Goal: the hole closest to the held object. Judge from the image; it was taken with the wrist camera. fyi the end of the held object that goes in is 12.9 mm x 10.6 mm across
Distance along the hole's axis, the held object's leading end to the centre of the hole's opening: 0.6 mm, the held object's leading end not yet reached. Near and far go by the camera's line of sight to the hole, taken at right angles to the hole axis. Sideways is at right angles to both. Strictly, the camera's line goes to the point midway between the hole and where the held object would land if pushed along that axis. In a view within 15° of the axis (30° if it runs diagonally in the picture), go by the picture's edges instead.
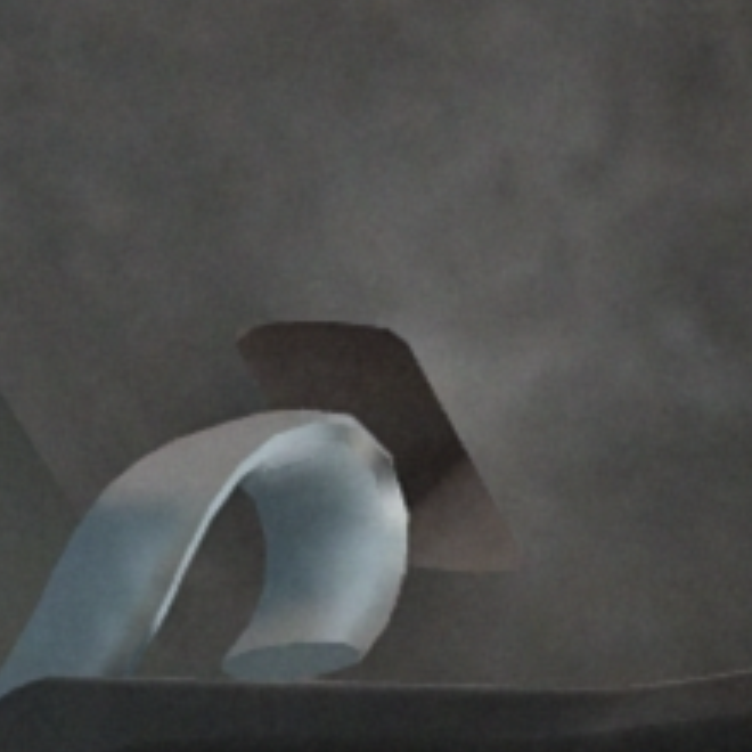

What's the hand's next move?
Tilt the held object's rear end 13 deg toward the top of the picture and 2 deg to the far side, pivoting on its leading end. Roll it 8 deg clockwise, as seen from its rear end. Move the held object 2 mm toward the bottom of the picture and 3 mm to the near side. Then slide it straight in.
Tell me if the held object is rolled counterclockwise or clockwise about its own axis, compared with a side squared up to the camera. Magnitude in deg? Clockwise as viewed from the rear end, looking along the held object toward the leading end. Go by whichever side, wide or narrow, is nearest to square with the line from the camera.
28 deg clockwise
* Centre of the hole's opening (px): [377, 448]
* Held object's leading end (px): [313, 445]
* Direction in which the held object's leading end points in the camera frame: [0.46, -0.78, 0.41]
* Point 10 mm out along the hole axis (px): [244, 581]
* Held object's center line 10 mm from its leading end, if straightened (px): [180, 575]
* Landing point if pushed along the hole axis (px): [321, 437]
